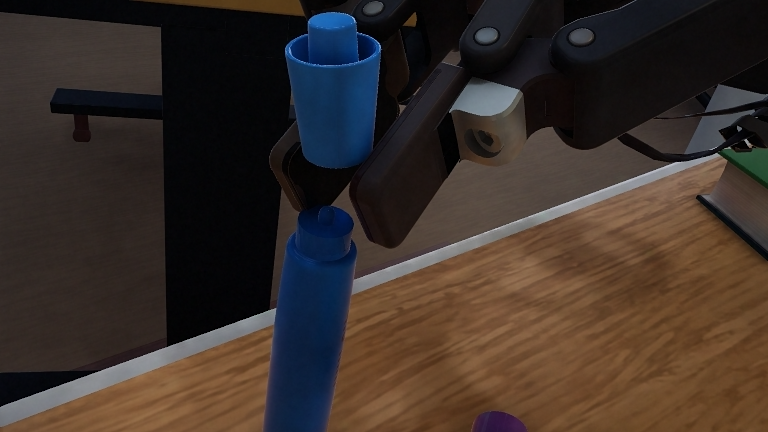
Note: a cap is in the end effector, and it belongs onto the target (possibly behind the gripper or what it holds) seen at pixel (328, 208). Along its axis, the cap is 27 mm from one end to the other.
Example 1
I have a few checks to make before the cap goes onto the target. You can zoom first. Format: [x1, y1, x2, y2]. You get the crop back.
[200, 0, 490, 290]
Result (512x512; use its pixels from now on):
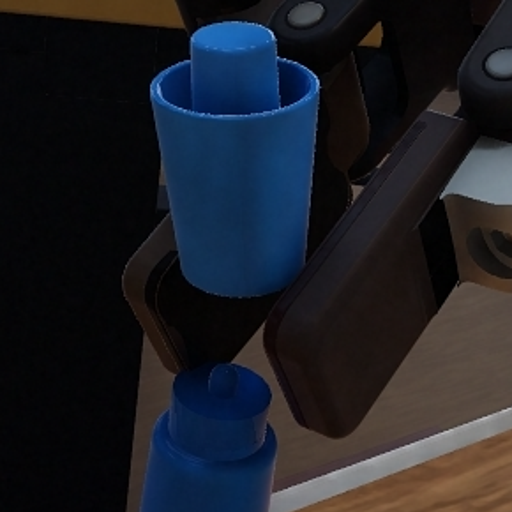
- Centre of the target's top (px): [226, 367]
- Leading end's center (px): [243, 265]
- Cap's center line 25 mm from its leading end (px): [234, 57]
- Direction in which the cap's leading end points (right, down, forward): [0.00, 0.81, 0.59]
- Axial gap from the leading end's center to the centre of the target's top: 14.3 mm
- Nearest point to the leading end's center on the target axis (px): [241, 266]
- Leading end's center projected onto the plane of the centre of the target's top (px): [228, 366]
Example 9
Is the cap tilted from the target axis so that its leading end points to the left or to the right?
Right
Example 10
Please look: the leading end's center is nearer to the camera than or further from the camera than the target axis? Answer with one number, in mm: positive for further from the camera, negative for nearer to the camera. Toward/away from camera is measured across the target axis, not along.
0.3
